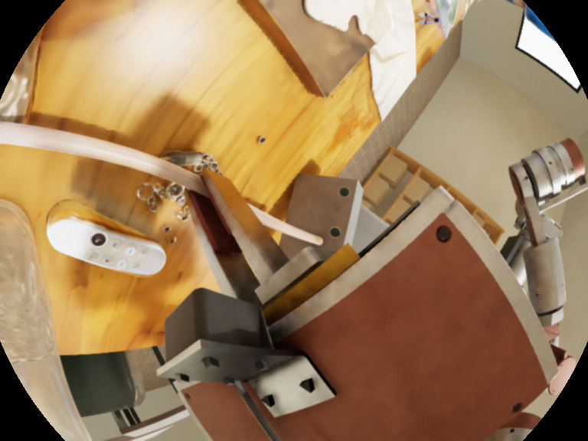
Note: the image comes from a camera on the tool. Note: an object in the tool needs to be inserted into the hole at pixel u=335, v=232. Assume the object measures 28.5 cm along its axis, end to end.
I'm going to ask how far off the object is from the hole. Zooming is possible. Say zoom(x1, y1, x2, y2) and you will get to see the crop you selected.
zoom(290, 200, 390, 300)
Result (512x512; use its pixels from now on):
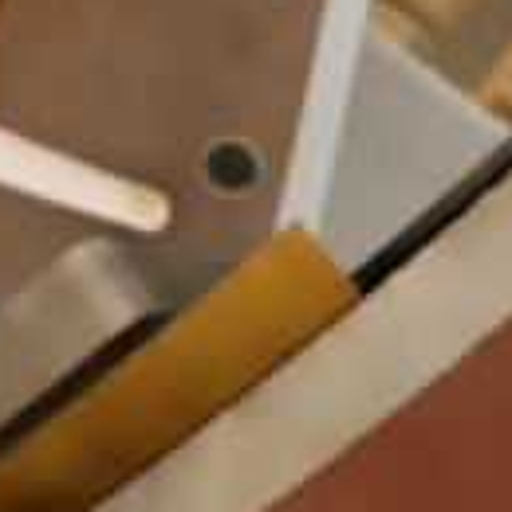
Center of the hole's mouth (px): [230, 166]
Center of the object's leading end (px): [150, 211]
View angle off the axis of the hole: 18.0°
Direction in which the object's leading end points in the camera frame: [0.53, 0.24, 0.81]
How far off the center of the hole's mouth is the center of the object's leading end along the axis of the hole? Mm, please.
Unclear from this far: probably 0 to 24 mm. A closer look would settle it.
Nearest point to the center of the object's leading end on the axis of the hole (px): [219, 160]
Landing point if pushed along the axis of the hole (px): [164, 215]
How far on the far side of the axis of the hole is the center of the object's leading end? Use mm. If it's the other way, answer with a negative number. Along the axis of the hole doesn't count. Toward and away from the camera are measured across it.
+10.3
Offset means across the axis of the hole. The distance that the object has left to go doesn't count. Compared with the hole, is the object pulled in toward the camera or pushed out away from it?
Pushed out
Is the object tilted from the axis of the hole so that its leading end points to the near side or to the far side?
Near side
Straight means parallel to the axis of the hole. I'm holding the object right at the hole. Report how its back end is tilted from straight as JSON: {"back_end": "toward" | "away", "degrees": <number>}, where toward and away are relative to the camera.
{"back_end": "away", "degrees": 6.5}
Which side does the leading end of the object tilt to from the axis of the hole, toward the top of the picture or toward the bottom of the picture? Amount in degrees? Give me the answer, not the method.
0.9° down
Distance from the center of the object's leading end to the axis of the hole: 18.3 mm
